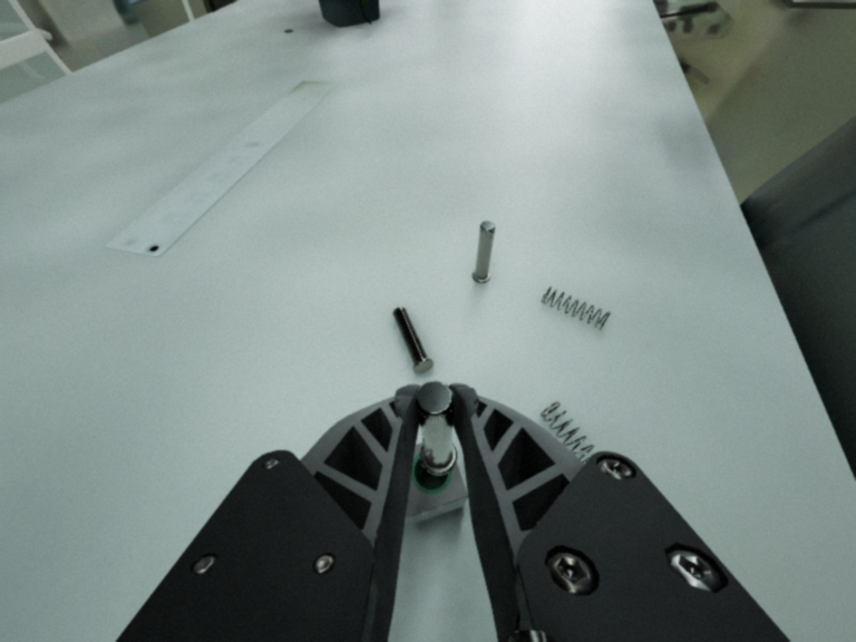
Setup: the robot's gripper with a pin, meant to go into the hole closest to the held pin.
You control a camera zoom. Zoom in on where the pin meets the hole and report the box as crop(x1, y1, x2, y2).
crop(370, 400, 510, 540)
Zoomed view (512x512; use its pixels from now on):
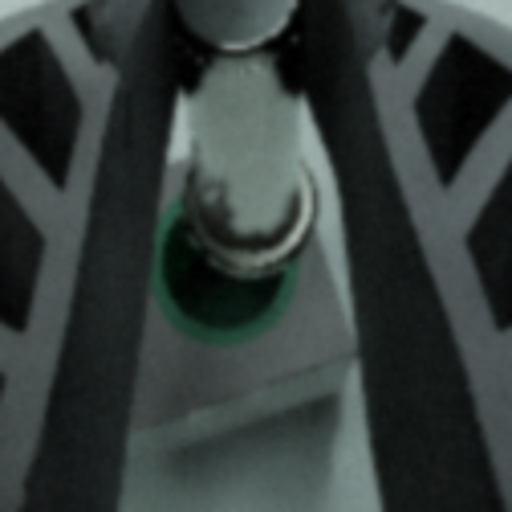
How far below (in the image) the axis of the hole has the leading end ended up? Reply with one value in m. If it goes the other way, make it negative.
0.0001
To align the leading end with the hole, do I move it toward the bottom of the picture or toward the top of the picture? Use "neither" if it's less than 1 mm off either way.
neither
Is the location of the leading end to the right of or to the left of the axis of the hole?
Right
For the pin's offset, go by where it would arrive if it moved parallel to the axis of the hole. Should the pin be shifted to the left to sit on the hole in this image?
Yes
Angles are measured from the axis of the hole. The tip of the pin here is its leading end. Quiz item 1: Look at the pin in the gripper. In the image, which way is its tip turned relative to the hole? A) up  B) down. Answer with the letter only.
B
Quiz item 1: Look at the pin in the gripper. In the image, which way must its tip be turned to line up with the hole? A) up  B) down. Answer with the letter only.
A
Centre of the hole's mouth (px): [223, 260]
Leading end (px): [250, 205]
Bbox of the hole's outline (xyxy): [161, 195, 284, 329]
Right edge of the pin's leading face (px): [317, 205]
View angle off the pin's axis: 17°
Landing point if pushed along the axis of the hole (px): [253, 260]
